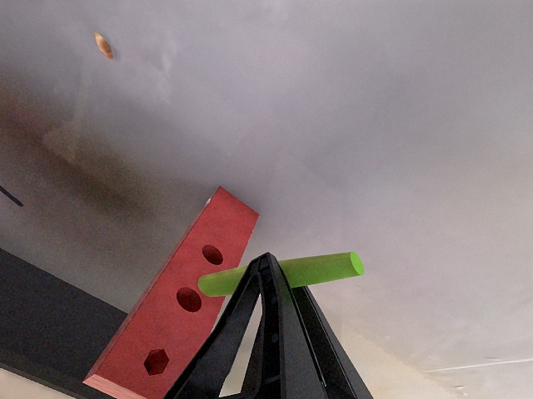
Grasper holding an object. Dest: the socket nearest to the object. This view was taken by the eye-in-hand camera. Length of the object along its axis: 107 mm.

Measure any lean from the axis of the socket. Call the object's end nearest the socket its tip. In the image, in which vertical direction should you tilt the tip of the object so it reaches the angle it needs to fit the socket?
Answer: Down
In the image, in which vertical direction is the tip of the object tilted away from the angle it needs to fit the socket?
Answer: Up
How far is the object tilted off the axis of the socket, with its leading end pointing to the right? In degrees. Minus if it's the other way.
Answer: -10
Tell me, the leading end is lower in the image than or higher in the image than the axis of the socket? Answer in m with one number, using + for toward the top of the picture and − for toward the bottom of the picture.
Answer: 0.0006
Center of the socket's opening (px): x=189, y=299
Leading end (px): x=204, y=286
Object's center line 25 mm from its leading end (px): x=228, y=283
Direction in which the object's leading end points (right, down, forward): [-0.70, 0.30, 0.65]
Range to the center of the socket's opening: 20.8 cm
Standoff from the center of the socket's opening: 0.0264 m
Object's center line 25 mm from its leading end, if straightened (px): x=223, y=273
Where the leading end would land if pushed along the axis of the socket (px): x=189, y=298
